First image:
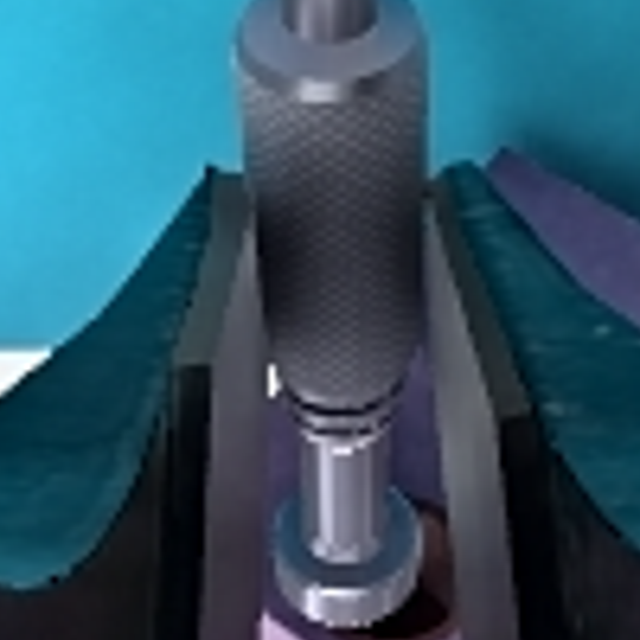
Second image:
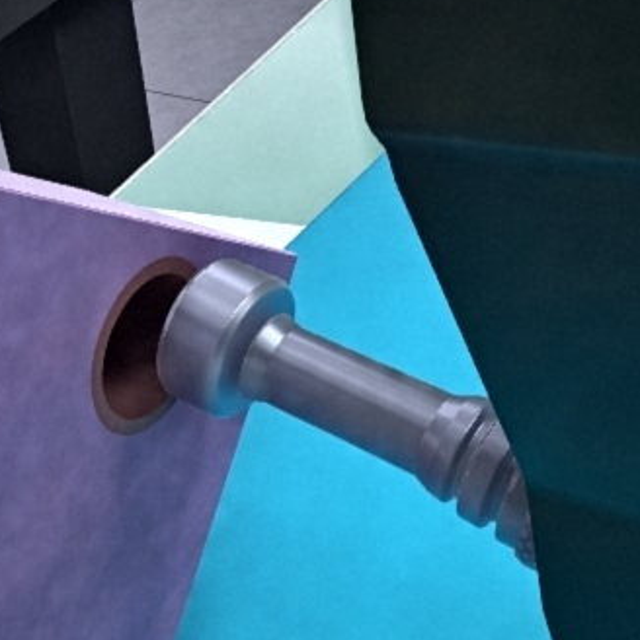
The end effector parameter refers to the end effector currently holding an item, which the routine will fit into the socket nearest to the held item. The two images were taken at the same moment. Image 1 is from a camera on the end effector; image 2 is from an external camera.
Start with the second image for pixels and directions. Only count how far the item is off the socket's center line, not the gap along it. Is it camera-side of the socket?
No.
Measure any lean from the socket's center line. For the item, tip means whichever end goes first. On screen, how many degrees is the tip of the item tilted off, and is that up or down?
4°, up
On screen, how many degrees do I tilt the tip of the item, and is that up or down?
4°, down
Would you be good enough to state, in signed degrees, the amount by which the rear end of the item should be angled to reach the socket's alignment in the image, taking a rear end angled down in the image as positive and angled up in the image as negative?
-4°
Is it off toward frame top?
Yes
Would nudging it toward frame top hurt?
Yes
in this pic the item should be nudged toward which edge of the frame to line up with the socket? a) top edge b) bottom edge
b
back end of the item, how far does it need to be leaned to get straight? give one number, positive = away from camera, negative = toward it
-5°
